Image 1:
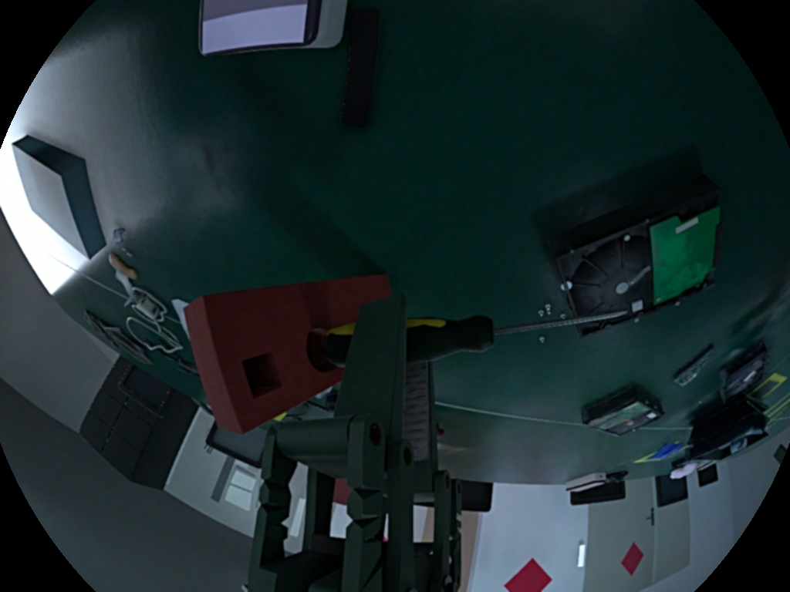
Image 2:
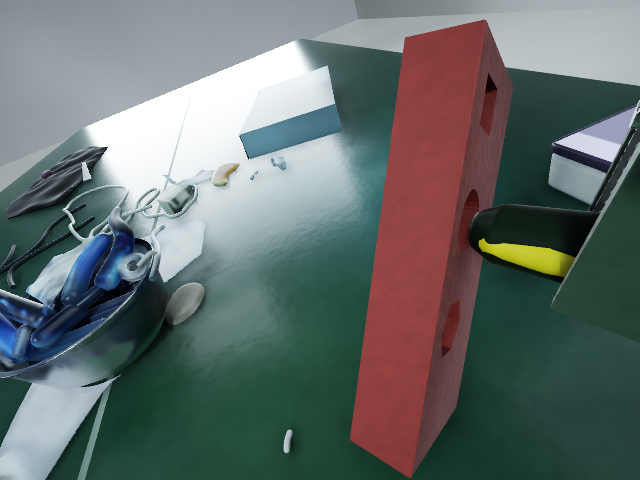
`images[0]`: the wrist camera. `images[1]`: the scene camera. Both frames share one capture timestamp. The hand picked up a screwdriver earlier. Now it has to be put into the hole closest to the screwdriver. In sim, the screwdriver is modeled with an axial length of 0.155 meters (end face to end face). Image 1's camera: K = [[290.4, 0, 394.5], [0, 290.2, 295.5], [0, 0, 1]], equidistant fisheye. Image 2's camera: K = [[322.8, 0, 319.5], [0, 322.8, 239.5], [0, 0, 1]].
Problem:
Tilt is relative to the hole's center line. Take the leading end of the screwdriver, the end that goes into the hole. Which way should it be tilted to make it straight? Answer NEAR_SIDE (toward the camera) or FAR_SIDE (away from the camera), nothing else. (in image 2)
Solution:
NEAR_SIDE
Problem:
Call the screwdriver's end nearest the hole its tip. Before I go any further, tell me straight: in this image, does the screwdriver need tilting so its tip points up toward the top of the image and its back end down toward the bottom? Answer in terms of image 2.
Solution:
No
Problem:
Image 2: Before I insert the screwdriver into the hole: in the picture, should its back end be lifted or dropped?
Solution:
Lifted
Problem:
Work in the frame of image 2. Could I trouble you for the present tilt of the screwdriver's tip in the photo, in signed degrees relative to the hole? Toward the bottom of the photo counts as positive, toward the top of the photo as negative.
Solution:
-3°
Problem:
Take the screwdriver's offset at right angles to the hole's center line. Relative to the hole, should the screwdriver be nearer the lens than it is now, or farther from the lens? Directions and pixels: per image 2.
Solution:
Nearer
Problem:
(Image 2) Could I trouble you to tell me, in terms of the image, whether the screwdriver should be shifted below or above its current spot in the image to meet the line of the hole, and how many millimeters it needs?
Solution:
Above, 2.5 mm
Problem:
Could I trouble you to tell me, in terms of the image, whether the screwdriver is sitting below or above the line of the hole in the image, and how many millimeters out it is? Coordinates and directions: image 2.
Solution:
Below, 2.5 mm
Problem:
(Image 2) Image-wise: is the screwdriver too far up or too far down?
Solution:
Too far down
